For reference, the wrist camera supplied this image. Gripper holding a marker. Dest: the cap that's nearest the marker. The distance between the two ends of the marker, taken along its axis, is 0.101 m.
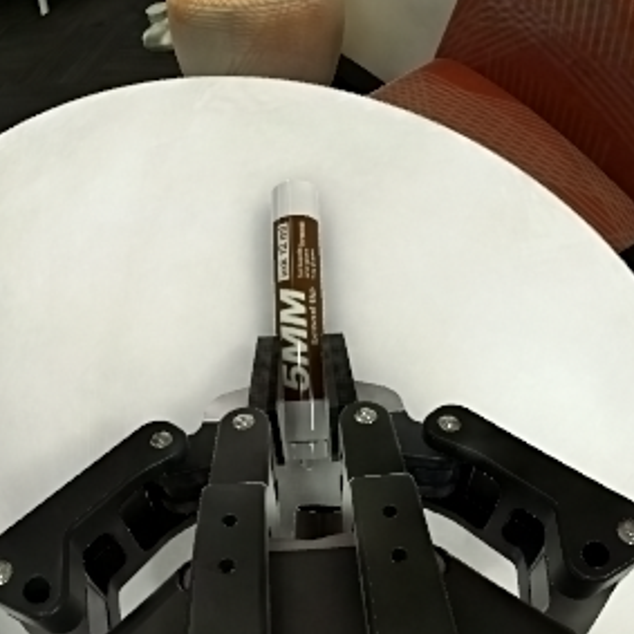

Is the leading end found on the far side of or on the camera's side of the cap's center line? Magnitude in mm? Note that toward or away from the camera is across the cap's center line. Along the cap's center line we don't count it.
Hard to tell from this view: somewhere between 1 mm to the camera's side and 17 mm to the far side. A closer look or another angle would help.

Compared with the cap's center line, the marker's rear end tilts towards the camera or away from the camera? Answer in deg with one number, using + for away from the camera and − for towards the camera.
-3

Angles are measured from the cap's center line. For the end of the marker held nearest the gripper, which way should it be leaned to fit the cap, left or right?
right

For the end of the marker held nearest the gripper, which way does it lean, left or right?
left

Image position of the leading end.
(308, 469)

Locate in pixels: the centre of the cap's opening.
(320, 508)

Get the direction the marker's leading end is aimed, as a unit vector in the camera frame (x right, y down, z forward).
[0.07, 0.94, -0.33]

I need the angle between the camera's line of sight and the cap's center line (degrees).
80

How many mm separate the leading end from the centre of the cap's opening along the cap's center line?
13 mm

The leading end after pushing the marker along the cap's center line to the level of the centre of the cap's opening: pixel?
(306, 506)
